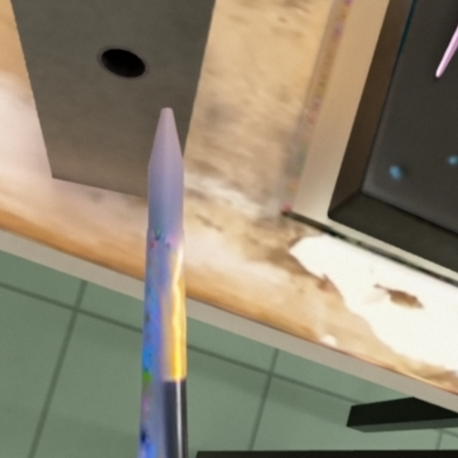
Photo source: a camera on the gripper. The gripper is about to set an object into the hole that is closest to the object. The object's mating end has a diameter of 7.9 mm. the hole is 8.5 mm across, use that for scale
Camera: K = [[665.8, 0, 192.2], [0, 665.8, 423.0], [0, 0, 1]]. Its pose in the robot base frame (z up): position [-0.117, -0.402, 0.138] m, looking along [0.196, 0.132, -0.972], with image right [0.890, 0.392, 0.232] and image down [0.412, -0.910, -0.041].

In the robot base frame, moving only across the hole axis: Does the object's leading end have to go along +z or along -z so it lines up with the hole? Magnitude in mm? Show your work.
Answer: Move right ≈ -9.4 mm, along [0.97, 0.24, 0.06]
Move to the far side ≈ 3.7 mm, along [0.06, 0.01, -1.00]
z: -9.4 × 0.06 + 3.7 × -1.0 = -4.3 mm
Answer: 4.3 mm -z

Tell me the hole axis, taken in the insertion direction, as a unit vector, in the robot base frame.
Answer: [-0.24, 0.97, 0.00]

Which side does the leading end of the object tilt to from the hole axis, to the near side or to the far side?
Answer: Near side

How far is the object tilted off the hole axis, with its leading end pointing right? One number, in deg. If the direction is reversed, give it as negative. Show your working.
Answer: Leading end at (166, 109)
50 mm back along its center line: (164, 378)
If it were straight, that would be at (118, 373)
The difference has a component of 51.2 px right
At about 5.31 px/mm, that's 51.2 / 5.31 = 9.6 mm
Its rear end leans asin(9.6 / 50) = 11° that way, so its leading end points left
Answer: -11

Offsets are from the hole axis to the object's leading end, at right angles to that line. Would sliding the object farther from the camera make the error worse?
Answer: No

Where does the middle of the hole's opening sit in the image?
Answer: (123, 63)

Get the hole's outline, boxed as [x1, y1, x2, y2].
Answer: [101, 48, 145, 77]

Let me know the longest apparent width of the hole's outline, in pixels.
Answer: 47

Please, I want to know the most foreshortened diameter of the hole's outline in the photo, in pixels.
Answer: 26

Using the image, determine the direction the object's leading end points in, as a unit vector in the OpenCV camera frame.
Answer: [0.02, -0.98, -0.18]

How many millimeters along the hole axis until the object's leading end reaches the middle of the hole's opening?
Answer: 8.6 mm

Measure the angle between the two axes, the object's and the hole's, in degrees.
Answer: 17
